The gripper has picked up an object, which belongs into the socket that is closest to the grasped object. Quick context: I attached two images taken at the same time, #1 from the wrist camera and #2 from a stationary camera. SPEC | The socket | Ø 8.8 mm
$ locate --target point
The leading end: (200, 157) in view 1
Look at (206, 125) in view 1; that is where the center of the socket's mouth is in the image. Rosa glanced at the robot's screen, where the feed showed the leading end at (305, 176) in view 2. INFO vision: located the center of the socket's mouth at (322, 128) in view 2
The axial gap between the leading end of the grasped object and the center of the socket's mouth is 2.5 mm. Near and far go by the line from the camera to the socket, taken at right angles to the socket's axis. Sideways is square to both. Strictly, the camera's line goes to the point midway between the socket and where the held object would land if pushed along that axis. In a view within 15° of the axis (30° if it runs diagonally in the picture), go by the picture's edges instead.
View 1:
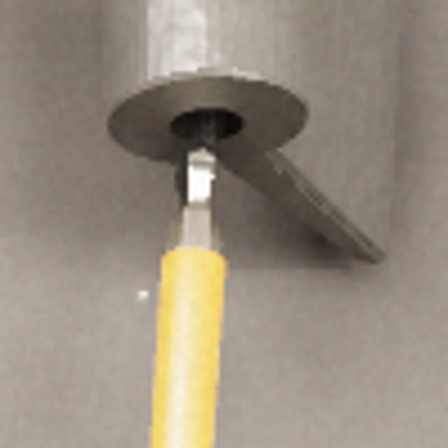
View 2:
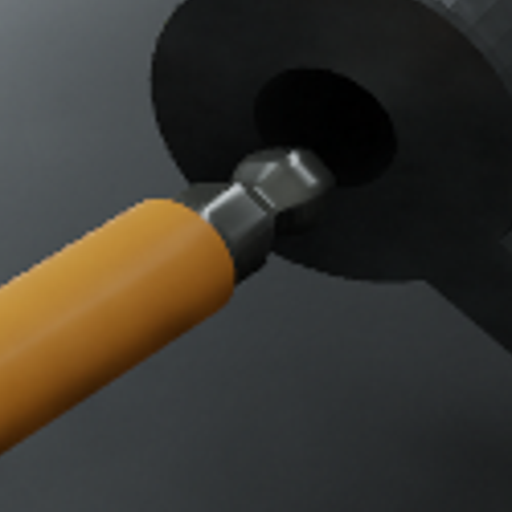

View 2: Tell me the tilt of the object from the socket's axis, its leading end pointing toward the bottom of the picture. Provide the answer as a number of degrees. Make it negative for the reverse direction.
8
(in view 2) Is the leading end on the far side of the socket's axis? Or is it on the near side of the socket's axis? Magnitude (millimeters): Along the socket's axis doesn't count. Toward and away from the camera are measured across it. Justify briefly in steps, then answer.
View 2: leading end at (305, 176), socket at (322, 128)
View 1: leading end at (200, 157), socket at (206, 125)
Let g be the gap along the axis, d the offset away from view 2's camera, and s the offset downward in view 2
s ≈ 1.3 mm
In view 2 it looks 2.9 mm out along the axis: 0.67 g + 0.74 d - 0.01 s = 2.9
In view 1 it looks -0.7 mm across the axis (right is positive): -0.85 d + 0.52 s = -0.7
Solving: g = 2.6 mm, d = 1.6 mm
Final answer: far side, 1.6 mm
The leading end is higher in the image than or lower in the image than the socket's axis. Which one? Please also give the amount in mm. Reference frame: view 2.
lower, 1.3 mm
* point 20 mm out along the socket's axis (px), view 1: (205, 312)
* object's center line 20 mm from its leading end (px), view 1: (189, 332)
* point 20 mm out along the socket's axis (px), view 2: (141, 302)
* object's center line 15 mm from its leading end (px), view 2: (144, 279)
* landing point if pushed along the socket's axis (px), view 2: (326, 156)
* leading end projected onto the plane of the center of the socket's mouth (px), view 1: (200, 133)
